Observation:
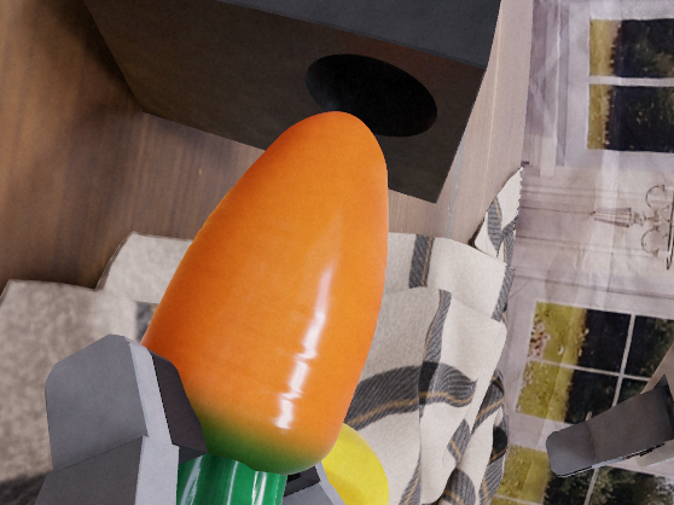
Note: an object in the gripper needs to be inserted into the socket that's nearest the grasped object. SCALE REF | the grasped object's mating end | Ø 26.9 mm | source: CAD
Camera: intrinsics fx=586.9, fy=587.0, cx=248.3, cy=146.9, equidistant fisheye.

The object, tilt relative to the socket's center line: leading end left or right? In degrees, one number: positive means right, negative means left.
0
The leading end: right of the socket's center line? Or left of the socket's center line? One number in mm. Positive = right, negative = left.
-3.0
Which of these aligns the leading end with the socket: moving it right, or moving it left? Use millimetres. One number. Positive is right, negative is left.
+3.0
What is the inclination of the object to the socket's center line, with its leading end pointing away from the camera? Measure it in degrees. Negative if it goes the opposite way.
0
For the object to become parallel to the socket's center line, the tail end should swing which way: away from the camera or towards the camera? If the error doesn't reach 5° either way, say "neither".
neither
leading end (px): (348, 117)
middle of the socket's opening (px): (370, 98)
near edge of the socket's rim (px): (384, 60)
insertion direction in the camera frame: [0.39, -0.84, 0.39]
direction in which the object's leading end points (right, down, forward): [0.38, -0.83, 0.40]
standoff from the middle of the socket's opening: 8.4 mm
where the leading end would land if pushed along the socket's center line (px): (360, 86)
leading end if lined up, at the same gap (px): (358, 129)
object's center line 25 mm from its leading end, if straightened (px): (307, 221)
